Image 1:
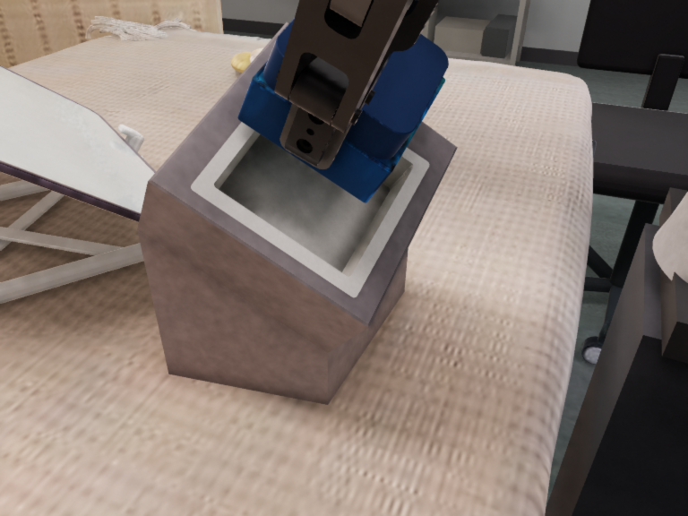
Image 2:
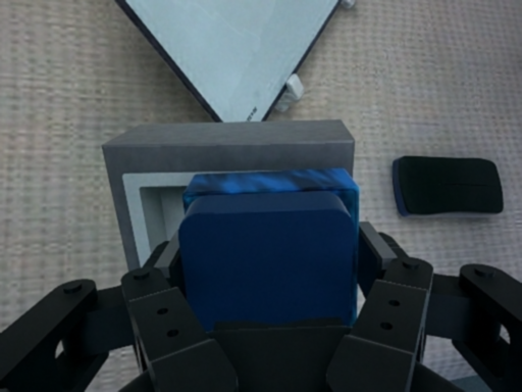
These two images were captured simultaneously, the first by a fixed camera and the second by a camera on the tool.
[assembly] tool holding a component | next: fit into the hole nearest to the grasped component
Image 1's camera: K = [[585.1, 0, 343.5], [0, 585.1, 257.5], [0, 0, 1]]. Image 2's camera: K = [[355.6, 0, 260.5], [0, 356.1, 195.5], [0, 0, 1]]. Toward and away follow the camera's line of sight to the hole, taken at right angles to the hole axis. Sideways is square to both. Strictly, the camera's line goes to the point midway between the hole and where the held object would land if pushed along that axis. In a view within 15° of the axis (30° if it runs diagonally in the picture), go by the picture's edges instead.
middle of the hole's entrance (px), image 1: (322, 174)
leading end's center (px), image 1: (335, 115)
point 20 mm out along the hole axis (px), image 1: (339, 149)
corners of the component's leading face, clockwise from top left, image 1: (306, 34), (420, 112), (368, 206), (235, 118)
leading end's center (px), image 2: (273, 238)
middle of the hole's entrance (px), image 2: (219, 249)
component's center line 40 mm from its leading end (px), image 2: (277, 290)
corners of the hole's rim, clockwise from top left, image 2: (138, 185), (290, 184), (291, 305), (159, 303)
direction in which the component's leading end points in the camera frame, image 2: [0.00, -0.35, 0.94]
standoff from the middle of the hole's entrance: 5 mm
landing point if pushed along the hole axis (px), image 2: (274, 232)
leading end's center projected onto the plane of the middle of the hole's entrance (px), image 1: (331, 122)

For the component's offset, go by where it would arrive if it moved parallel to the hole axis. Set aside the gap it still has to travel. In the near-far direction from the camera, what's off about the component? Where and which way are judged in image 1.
It's too far from the camera.

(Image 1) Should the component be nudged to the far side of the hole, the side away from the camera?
No

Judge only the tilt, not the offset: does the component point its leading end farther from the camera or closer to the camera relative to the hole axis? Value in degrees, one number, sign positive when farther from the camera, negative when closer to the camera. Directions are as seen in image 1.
-4

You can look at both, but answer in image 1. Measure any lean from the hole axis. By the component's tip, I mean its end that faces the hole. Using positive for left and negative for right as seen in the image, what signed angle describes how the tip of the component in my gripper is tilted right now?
-2°

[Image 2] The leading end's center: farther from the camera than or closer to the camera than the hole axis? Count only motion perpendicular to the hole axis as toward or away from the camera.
closer

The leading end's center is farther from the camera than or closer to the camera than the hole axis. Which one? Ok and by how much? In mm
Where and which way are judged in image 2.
closer, 15 mm
